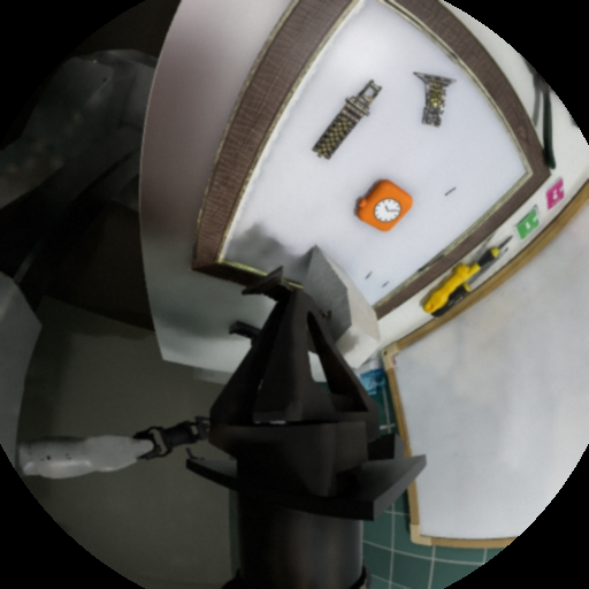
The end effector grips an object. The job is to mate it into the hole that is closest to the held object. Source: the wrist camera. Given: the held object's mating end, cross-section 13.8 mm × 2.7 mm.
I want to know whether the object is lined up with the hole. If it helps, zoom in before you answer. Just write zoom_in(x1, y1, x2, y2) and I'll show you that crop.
zoom_in(230, 260, 350, 380)
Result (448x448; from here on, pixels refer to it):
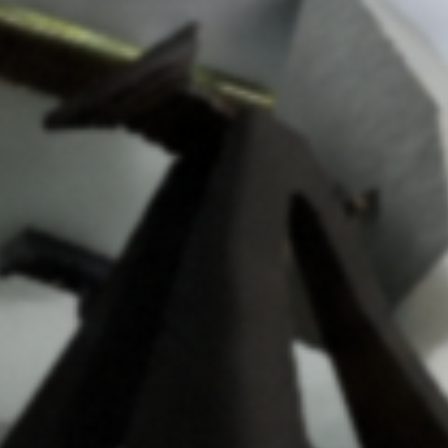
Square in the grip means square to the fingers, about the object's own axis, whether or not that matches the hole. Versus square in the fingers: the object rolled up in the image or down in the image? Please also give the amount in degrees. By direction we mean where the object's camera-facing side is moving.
2° down
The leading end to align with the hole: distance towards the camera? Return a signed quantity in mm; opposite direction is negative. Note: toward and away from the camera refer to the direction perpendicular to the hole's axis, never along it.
-3
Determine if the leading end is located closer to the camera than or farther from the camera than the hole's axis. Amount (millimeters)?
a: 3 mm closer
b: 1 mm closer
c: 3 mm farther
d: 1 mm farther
a
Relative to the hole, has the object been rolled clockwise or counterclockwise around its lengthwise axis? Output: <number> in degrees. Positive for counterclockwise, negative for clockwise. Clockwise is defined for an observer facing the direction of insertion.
-1
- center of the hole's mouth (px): (340, 220)
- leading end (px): (341, 219)
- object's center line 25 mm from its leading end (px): (250, 163)
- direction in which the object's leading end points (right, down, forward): [0.67, 0.43, 0.61]
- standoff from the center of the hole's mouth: 3 mm
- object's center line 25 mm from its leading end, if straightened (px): (247, 164)
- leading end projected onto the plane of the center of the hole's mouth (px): (351, 225)
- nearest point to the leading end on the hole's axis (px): (330, 214)
